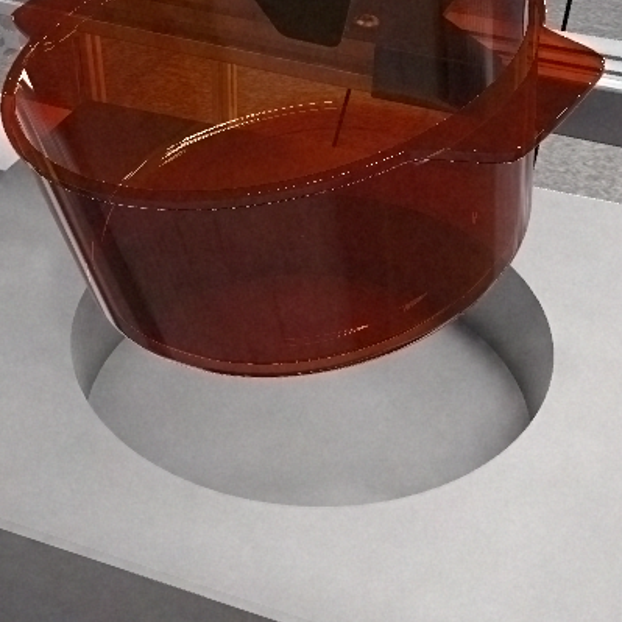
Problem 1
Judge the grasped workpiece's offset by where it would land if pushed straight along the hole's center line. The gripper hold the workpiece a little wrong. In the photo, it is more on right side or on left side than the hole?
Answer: Left side
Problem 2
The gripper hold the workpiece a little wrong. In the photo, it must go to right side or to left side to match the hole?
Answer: Right side
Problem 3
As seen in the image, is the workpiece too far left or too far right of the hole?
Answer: Too far left
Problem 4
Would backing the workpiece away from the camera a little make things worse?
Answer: Yes
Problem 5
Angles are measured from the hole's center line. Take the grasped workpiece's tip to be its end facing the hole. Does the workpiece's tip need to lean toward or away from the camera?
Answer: It needs to lean toward the camera.
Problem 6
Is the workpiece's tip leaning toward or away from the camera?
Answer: It's leaning away from the camera.
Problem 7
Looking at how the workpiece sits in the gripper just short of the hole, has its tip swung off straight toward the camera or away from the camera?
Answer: Its tip has swung 4.3° away from the camera.
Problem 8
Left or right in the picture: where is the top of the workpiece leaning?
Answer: Left
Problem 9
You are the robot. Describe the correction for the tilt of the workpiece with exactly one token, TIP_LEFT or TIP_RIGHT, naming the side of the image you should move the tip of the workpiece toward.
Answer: TIP_LEFT
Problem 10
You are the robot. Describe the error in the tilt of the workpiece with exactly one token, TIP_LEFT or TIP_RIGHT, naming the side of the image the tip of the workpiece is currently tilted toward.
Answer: TIP_RIGHT
